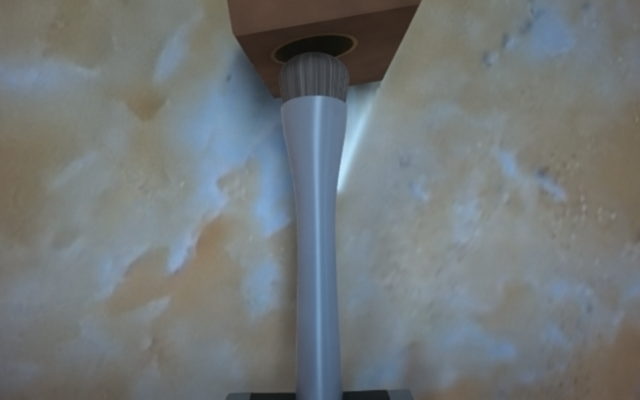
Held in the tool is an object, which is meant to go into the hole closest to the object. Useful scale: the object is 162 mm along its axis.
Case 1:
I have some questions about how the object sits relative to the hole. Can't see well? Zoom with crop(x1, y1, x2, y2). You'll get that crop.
crop(110, 0, 480, 370)
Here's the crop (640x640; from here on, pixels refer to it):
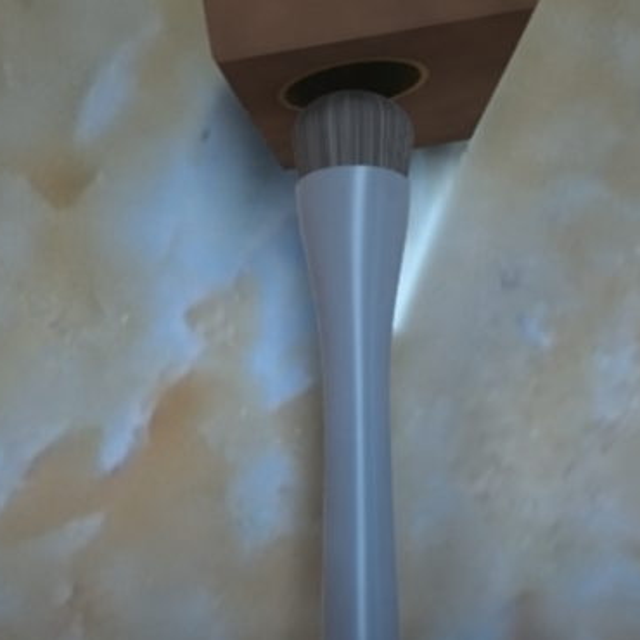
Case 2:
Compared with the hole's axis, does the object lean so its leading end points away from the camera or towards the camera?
Away
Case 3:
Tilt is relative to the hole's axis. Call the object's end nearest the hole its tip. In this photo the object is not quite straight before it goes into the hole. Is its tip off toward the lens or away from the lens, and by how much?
Away from the lens, 11.3°
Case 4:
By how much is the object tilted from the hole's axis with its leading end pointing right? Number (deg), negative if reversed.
7.5
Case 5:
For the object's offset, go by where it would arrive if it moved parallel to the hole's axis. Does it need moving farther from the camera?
No.
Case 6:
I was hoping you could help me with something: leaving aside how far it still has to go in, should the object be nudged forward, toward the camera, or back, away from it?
forward
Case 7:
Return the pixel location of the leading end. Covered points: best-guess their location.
(352, 99)
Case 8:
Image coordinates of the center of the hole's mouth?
(353, 87)
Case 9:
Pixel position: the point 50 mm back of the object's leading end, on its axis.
(358, 459)
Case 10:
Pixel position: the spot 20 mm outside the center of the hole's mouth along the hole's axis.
(376, 232)
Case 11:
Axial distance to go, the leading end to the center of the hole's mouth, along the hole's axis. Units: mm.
0.7 mm
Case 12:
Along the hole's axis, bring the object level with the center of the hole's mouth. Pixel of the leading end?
(351, 93)
